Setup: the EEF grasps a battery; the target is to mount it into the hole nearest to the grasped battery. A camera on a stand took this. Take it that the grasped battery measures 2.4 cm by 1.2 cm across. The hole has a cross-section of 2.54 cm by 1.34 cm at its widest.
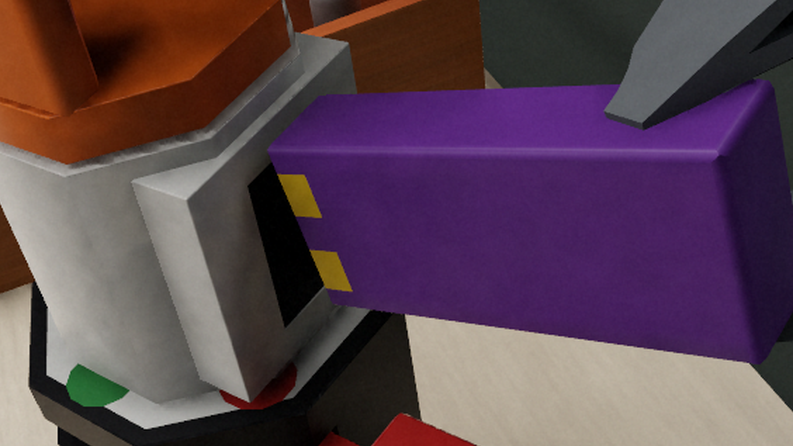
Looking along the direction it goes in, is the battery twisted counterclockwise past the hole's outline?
No.
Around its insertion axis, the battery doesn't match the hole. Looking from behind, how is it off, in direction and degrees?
Clockwise by 2°
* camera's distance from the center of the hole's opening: 14.5 cm
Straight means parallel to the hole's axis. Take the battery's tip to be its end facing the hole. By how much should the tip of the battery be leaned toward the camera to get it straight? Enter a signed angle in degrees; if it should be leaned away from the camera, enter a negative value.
8°
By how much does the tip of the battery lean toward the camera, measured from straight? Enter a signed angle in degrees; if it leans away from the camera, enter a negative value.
-8°
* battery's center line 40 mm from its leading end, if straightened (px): [661, 308]
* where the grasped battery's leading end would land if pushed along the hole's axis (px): [291, 192]
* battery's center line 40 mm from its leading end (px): [664, 221]
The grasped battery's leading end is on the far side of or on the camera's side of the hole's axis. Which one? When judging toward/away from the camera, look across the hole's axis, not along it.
camera's side
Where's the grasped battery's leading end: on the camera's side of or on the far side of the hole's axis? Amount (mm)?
camera's side, 4 mm
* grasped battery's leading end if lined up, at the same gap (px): [329, 240]
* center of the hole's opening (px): [298, 230]
